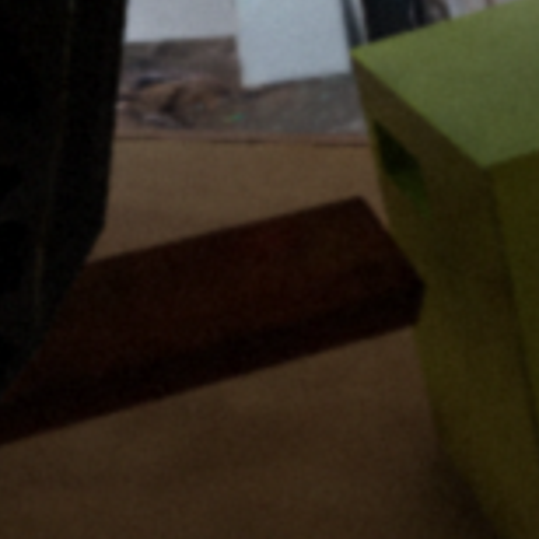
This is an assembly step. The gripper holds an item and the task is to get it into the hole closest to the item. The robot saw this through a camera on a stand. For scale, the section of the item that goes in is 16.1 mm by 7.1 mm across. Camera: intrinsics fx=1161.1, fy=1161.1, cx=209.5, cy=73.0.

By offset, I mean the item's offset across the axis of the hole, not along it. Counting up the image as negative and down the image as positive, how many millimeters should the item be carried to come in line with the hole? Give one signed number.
-10 mm
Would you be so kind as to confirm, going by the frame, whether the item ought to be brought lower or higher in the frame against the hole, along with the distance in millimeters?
Higher, 10 mm
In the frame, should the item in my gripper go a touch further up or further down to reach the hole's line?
up
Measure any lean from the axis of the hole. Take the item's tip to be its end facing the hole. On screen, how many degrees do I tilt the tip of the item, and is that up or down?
3°, up
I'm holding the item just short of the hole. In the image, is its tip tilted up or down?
Down
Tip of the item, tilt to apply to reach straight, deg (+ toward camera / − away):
14°
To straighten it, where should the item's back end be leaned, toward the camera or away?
It should be leaned away from the camera.
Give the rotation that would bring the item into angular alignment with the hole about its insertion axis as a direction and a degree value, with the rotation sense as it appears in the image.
anticlockwise 22 deg
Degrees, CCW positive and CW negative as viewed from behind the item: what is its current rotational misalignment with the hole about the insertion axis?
-22°
